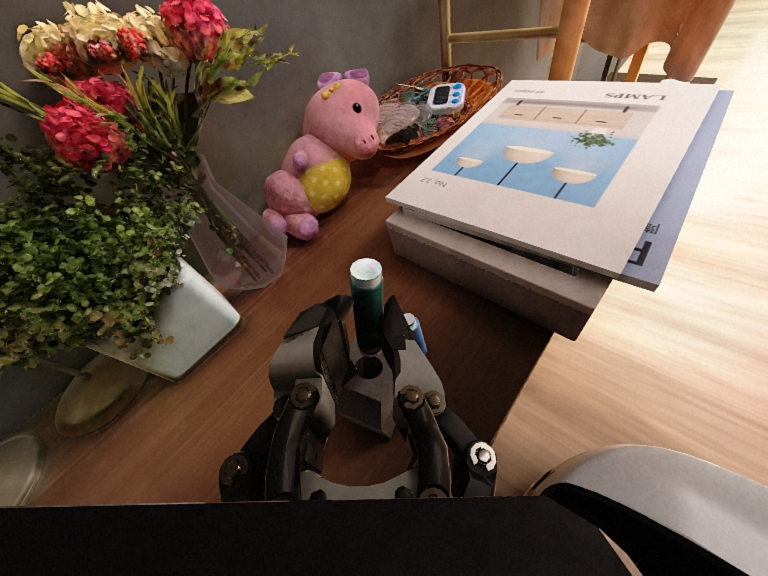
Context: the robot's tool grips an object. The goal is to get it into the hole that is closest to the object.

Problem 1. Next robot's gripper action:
Tilt the object's rear end 8.4 degrees away from the viewer, pivoting on its leading end. Shift the object 2.0 mm to the left and 5.5 mm away from the viewer. Then slide it straight in.
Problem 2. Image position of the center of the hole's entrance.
[368, 366]
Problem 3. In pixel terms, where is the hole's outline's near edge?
[369, 379]
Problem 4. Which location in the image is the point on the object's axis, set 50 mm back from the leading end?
[367, 294]
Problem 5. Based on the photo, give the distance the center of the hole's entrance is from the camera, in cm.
20.7 cm
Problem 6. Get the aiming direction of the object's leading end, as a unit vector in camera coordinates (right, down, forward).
[0.00, 0.68, 0.74]
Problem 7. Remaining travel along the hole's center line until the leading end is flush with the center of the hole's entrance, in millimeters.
27.0 mm
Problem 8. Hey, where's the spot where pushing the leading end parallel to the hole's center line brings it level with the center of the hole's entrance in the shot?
[371, 373]
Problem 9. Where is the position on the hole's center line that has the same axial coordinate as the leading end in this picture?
[367, 341]
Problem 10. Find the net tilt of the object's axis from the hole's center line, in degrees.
8.4 degrees
